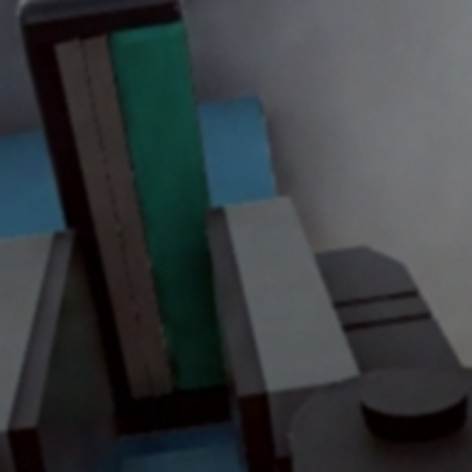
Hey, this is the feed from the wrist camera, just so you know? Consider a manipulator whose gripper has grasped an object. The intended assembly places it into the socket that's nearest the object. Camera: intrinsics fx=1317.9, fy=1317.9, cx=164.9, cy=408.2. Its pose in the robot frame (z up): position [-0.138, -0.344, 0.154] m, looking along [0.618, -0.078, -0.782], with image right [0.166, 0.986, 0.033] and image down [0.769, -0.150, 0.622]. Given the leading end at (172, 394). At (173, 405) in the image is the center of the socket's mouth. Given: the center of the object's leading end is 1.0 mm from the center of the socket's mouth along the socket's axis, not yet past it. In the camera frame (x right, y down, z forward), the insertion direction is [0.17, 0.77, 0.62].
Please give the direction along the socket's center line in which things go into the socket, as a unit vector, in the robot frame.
[1.00, 0.00, 0.00]
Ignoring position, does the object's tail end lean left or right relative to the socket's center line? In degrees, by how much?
Right, 1°
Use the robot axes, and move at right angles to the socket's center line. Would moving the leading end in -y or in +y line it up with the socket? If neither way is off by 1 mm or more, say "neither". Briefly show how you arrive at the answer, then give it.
Move right ≈ -0.1 mm, along [0.00, 1.00, -0.09]
Move away from the camera ≈ -0.3 mm, along [0.00, -0.09, -1.00]
y: -0.1 × 1.0 + -0.3 × -0.09 = -0.1 mm
Final answer: neither
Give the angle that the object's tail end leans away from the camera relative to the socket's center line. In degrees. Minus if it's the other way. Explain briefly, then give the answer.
If it were straight, the object would be seen about 52° from end-on
It's seen about 45° from end-on
Its tail end leans 52 - 45 = 7° toward the camera, so its leading end points away from the camera
Final answer: -7
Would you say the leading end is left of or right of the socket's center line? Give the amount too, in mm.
Right, 0.1 mm
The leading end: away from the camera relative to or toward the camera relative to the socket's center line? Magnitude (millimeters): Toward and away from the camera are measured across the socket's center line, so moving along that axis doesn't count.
Away, 0.3 mm
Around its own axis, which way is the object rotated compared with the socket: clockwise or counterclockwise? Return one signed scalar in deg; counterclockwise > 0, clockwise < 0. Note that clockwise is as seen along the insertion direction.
+1
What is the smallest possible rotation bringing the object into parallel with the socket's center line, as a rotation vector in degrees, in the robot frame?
[0, -7, 1]
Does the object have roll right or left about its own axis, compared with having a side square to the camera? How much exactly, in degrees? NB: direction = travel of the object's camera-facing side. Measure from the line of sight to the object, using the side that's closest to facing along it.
Left, 4°
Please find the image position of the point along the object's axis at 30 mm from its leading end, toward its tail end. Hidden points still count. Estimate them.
(117, 103)
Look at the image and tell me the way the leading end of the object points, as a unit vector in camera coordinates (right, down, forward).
[0.14, 0.69, 0.71]
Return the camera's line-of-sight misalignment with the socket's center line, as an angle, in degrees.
52°
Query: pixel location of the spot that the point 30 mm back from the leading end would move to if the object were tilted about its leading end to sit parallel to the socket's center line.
(107, 80)
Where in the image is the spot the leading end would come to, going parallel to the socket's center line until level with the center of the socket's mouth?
(174, 402)
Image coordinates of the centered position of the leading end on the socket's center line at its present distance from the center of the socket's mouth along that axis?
(172, 397)
